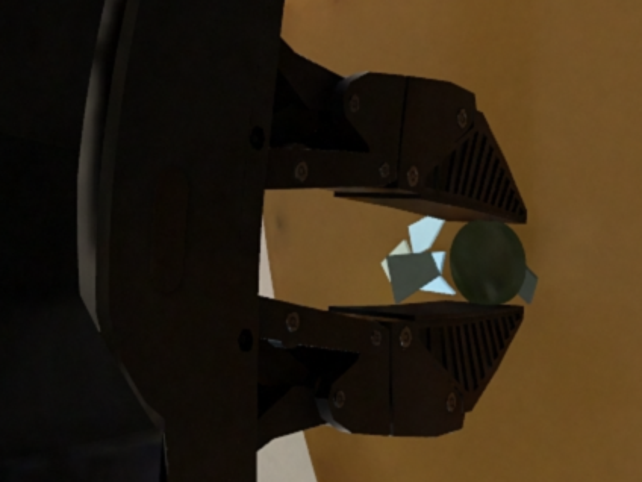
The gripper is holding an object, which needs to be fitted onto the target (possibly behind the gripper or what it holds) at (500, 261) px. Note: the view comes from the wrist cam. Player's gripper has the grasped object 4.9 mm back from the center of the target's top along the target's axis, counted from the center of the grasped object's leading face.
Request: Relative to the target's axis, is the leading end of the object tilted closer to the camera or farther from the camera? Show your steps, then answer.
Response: Leading end at (493, 262)
10 mm back along its center line: (472, 264)
If it were straight, that would be at (477, 265)
The difference has a component of 4.7 px farther from the camera
At about 2.83 px/mm, that's 4.7 / 2.83 = 1.7 mm
Its back end leans asin(1.7 / 10) = 10° that way, so its leading end points closer to the camera
Final answer: closer
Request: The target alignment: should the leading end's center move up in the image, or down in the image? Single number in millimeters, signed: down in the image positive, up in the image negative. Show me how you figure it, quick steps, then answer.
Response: Leading end at (493, 262), target at (500, 261)
Gap along the axis ≈ 4.9 mm
Pushed straight on, it lands at (501, 260)
Its miss has a component of 0.2 px up in the image
Scale that way ≈ 3.21 px/mm
Offset = 0.2 / 3.21 = 0.1 mm
Final answer: 0.1
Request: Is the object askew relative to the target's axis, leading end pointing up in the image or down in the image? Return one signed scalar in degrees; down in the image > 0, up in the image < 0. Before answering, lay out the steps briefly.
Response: Leading end at (493, 262)
10 mm back along its center line: (472, 264)
If it were straight, that would be at (477, 265)
The difference has a component of 1.3 px up in the image
At about 3.41 px/mm, that's 1.3 / 3.41 = 0.4 mm
Its back end leans asin(0.4 / 10) = 2° that way, so its leading end points down in the image
Final answer: 2
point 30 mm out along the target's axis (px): (449, 270)
